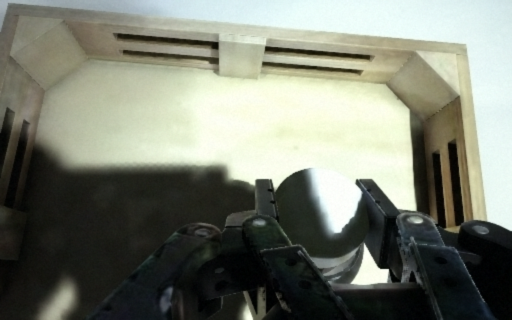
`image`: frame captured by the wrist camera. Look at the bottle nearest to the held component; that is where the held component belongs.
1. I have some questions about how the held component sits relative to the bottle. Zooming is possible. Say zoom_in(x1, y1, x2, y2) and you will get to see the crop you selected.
zoom_in(200, 130, 390, 320)
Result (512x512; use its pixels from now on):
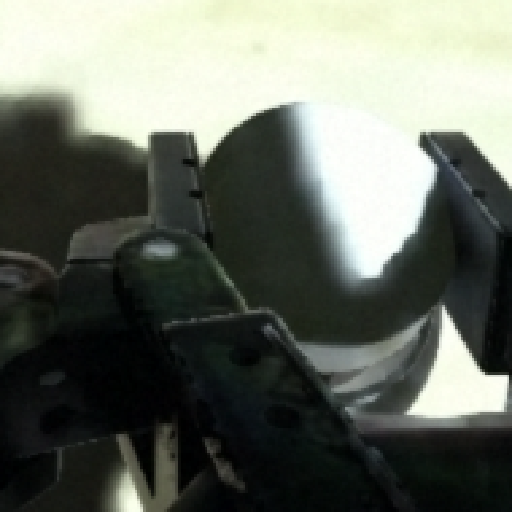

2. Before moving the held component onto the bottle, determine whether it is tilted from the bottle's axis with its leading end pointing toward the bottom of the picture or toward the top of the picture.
down

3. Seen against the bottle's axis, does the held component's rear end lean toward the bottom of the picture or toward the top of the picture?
up

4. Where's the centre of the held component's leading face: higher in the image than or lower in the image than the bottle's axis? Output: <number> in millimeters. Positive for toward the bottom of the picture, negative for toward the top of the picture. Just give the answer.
-7

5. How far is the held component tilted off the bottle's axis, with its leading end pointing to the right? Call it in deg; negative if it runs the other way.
3.1

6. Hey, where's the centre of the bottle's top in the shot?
[331, 293]

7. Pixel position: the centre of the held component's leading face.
[313, 245]

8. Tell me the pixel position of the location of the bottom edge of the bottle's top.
[337, 405]

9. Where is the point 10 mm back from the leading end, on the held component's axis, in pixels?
[324, 219]

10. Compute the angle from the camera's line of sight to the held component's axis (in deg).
24.3

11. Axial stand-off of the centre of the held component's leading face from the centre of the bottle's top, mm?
Hard to tell from nearly end-on: probably 0 to 12 mm. A side view would settle it.

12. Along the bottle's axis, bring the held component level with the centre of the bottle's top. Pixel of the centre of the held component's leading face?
[302, 251]

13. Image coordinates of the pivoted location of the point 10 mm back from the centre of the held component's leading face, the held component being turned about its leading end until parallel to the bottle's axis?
[329, 236]
